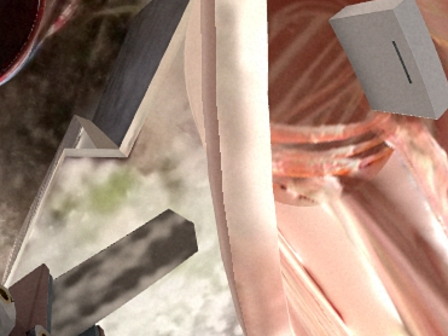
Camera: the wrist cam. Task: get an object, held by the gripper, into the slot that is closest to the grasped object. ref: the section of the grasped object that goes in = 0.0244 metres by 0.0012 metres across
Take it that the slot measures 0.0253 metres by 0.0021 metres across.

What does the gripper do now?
Swing the object's rear end 4° toward the viewer, pivoting on its leading end. Move the object 5.8 mm toward the bottom of the picture and 2.0 mm away from the viewer. Then guide it straight in.
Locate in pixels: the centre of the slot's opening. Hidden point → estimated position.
[402, 62]
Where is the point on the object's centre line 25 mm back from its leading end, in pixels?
[145, 256]
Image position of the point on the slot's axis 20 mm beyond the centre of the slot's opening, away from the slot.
[381, 83]
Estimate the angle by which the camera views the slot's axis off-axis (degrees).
51
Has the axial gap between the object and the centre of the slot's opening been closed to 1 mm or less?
no
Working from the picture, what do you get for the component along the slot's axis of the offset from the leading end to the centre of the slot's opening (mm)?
137.0
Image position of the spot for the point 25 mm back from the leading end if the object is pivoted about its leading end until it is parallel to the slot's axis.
[146, 258]
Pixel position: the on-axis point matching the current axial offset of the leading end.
[201, 234]
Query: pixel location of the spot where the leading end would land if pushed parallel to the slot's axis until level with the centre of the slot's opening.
[396, 52]
